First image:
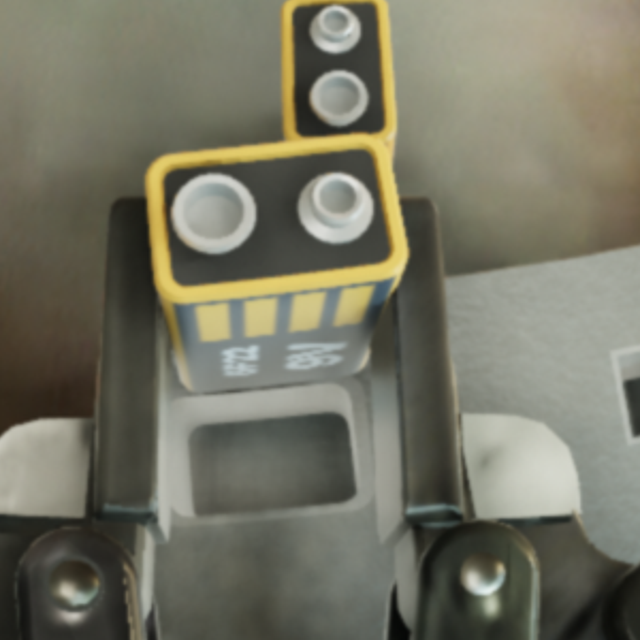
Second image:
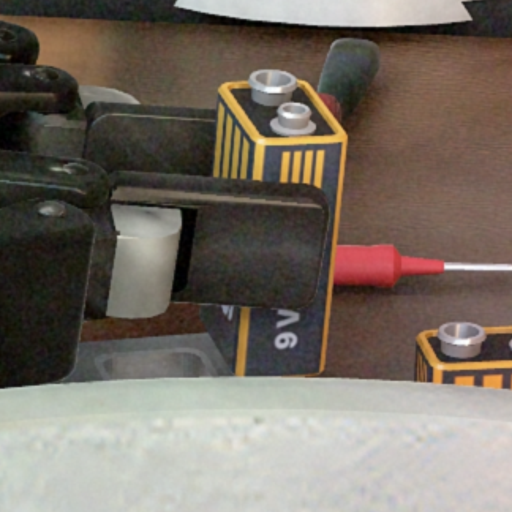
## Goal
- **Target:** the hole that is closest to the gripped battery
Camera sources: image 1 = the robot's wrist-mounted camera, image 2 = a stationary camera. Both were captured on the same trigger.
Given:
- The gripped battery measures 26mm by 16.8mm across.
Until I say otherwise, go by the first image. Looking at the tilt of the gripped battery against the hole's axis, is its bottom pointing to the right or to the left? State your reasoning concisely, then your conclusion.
Bottom at (268, 328)
30 mm back along its center line: (272, 260)
If it were straight, that would be at (253, 271)
The difference has a component of 19.4 px to the right
At about 8.73 px/mm, that's 19.4 / 8.73 = 2.2 mm
Its rear end leans asin(2.2 / 30) = 4° that way, so its bottom points to the left
Final answer: Left

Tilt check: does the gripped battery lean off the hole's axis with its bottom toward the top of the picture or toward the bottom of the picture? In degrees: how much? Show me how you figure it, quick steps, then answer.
Bottom at (268, 328)
30 mm back along its center line: (272, 260)
If it were straight, that would be at (253, 271)
The difference has a component of 10.6 px toward the top of the picture
At about 8.25 px/mm, that's 10.6 / 8.25 = 1.3 mm
Its rear end leans asin(1.3 / 30) = 2° that way, so its bottom points toward the bottom of the picture
Final answer: Down, 2°

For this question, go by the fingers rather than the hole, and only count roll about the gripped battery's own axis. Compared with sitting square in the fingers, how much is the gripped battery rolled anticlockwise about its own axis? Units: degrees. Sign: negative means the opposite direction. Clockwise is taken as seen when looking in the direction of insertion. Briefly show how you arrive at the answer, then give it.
Across its bottom, its midline runs from (175, 338) to (360, 316)
Square in the fingers, that would run from (175, 328) to (361, 327)
So it's rolled about 7° anticlockwise
Final answer: 7

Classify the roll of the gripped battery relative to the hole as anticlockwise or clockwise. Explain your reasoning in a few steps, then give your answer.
Across its bottom, its midline runs from (175, 338) to (360, 316)
Matched to the hole, that would run from (175, 335) to (361, 319)
So it's rolled about 2° anticlockwise
Final answer: Anticlockwise

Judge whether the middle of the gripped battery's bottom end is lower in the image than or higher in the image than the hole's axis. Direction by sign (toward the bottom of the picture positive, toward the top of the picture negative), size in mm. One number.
-16.5

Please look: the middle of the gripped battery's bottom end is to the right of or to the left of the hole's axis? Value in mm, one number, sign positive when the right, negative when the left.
1.7

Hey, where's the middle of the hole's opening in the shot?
(260, 450)

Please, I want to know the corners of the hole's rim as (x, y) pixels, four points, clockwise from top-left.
(161, 398), (348, 380), (362, 500), (169, 518)

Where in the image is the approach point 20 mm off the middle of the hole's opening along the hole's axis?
(249, 432)

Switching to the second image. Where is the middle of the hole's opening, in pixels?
(165, 384)

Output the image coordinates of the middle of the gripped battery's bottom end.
(260, 345)

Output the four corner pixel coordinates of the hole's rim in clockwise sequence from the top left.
(99, 358), (196, 351), (233, 411), (132, 419)

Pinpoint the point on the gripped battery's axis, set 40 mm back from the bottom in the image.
(279, 136)

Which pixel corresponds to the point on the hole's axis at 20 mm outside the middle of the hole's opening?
(167, 279)

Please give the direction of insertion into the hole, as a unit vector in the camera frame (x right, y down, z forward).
[-0.01, 0.92, 0.39]

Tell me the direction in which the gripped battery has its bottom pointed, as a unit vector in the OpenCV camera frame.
[-0.07, 0.89, 0.45]

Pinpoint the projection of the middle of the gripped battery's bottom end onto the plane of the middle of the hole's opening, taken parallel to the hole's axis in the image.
(259, 384)

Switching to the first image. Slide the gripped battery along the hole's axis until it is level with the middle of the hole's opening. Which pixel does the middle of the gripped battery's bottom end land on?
(271, 339)
